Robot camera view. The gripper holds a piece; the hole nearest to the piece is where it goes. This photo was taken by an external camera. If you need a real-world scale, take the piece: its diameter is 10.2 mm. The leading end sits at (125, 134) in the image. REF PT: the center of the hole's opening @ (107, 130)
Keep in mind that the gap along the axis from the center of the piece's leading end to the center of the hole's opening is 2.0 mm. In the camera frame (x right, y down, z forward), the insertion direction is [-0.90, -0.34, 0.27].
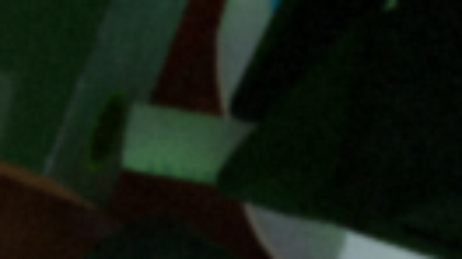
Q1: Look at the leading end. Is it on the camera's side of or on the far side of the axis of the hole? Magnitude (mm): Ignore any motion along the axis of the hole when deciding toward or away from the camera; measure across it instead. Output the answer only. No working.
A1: Far side, 3.2 mm
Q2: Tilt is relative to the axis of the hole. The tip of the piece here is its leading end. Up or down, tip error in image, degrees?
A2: Down 10°
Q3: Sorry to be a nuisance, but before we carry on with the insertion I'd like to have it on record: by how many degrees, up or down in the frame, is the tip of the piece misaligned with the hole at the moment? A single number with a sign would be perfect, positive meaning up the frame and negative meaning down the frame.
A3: -10°
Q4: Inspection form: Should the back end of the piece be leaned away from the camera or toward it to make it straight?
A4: The back end should be leaned 13° toward the camera.
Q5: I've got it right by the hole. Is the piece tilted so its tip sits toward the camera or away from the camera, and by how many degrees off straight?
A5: Tip toward the camera, 13°
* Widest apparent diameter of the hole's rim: 76 px
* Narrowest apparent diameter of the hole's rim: 23 px
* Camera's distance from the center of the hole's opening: 19.3 cm
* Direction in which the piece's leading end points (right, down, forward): [-0.98, -0.17, 0.06]
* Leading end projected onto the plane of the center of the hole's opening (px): (113, 130)
